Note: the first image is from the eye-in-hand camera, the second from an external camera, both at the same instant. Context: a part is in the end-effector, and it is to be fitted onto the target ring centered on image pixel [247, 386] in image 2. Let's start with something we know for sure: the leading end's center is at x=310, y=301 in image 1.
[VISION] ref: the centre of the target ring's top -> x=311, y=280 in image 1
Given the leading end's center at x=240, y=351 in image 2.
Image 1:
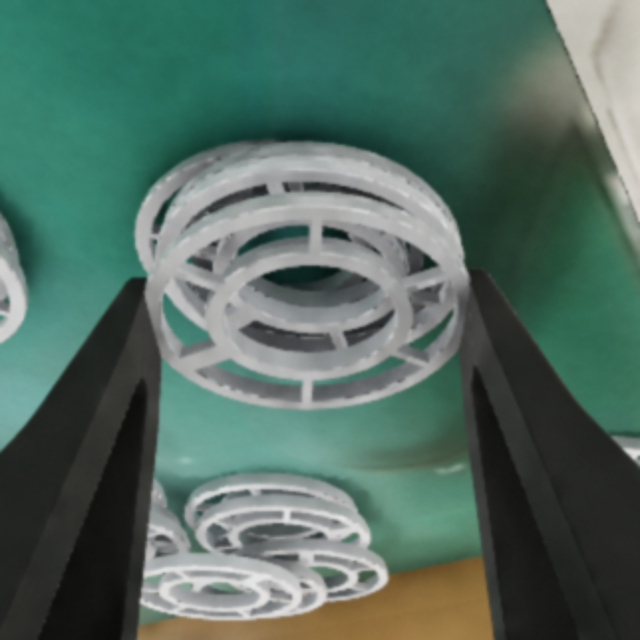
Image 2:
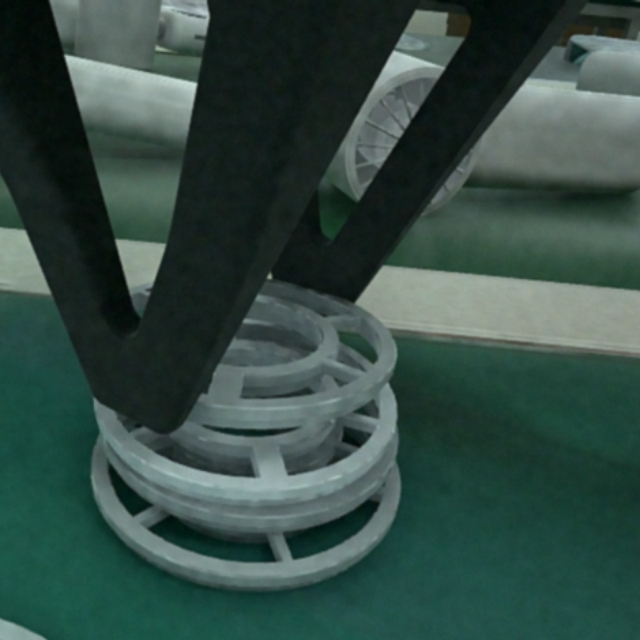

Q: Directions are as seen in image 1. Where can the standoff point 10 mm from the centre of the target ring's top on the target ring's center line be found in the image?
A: x=307, y=329
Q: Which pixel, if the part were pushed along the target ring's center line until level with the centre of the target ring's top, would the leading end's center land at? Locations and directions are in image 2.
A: x=237, y=380
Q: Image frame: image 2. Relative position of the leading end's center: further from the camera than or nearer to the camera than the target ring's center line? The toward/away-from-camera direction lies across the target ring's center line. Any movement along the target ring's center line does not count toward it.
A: further
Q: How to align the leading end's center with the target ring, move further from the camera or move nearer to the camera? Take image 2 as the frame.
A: nearer
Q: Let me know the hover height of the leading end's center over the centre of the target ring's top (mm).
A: 6
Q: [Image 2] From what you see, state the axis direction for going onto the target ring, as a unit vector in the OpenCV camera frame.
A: [-0.08, 0.88, 0.48]
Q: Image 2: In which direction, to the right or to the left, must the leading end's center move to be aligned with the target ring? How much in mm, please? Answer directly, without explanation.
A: 2 mm right
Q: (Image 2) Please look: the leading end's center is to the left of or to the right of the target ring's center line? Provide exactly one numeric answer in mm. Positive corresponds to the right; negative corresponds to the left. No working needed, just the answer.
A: -2
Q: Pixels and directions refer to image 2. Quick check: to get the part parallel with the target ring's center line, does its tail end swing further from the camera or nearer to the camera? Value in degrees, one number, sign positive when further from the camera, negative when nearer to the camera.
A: -4
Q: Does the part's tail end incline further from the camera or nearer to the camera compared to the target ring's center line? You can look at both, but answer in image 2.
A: further
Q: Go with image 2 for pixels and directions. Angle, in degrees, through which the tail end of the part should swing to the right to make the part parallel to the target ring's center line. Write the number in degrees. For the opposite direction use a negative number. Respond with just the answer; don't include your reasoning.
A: 1
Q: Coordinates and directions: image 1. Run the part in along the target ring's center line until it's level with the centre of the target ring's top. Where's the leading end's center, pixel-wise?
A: x=312, y=272
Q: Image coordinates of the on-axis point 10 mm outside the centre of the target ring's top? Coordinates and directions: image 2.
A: x=251, y=336
